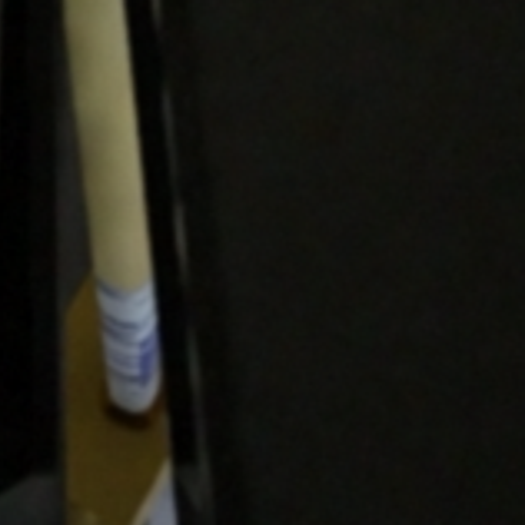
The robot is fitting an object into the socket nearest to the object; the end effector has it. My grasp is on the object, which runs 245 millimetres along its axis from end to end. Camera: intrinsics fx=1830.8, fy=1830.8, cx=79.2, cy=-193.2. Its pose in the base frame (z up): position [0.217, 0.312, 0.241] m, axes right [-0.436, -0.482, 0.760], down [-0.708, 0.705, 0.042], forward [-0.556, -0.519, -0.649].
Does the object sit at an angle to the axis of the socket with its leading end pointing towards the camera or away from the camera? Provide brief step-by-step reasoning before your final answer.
Leading end at [133, 387]
50 mm back along its center line: [127, 303]
If it were straight, that would be at [165, 272]
The difference has a component of 39.9 px towards the camera
At about 8.1 px/mm, that's 39.9 / 8.1 = 4.9 mm
Its back end leans asin(4.9 / 50) = 6° that way, so its leading end points away from the camera
Final answer: away
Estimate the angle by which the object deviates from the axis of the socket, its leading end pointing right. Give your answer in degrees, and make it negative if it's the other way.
4
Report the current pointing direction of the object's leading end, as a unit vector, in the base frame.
[-0.84, -0.14, -0.52]
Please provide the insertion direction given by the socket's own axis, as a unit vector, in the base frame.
[-0.83, -0.03, -0.56]
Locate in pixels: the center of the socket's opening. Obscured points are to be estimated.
[132, 394]
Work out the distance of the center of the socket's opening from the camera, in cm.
27.8 cm
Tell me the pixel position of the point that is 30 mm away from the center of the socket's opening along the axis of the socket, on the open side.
[150, 331]
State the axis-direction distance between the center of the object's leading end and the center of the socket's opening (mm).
2.6 mm
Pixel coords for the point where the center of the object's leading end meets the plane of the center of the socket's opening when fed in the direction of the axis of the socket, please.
[132, 392]
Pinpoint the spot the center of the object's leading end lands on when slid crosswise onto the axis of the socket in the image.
[134, 389]
